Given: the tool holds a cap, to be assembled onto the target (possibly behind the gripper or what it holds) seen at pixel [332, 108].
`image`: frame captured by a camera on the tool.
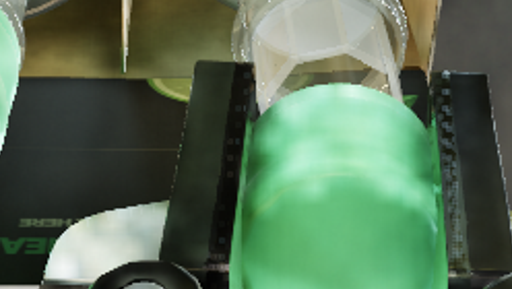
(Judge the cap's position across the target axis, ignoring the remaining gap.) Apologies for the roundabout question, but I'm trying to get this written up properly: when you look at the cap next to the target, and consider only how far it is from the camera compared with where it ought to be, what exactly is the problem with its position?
It's too far from the camera
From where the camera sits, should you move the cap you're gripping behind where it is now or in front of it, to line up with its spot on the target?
In front
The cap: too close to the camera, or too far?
Too far
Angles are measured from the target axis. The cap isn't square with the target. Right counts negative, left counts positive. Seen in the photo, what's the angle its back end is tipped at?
6°
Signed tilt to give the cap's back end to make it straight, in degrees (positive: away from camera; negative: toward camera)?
+2°
